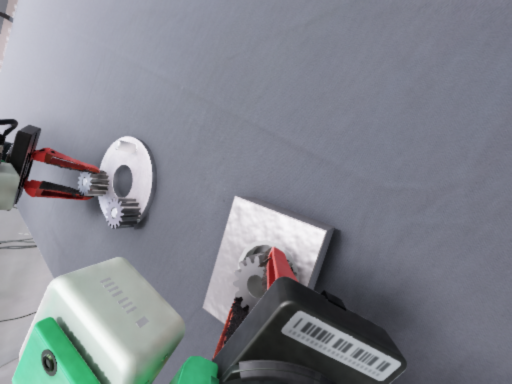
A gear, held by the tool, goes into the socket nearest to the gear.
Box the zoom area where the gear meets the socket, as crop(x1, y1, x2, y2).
crop(230, 230, 350, 350)
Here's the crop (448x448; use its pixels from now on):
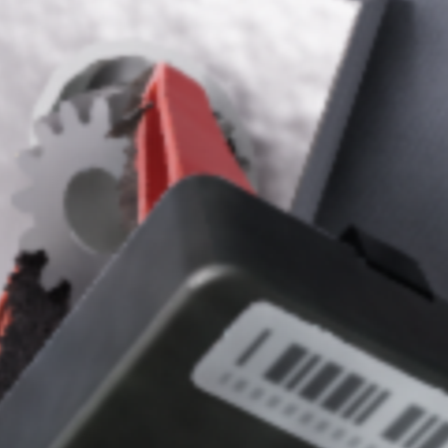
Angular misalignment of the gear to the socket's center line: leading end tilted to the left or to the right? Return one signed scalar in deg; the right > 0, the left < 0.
5
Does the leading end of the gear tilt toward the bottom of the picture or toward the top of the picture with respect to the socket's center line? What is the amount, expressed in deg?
down, 2°
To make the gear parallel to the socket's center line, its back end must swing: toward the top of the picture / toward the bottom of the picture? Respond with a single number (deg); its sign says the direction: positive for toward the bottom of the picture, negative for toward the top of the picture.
2
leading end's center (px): (162, 178)
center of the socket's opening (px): (135, 165)
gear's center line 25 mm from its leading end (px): (98, 210)
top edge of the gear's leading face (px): (163, 77)
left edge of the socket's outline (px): (42, 150)
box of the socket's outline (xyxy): [42, 56, 239, 279]
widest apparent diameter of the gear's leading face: 212 px
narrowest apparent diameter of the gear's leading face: 167 px
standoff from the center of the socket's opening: 0.30 cm
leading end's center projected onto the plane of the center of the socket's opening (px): (168, 174)
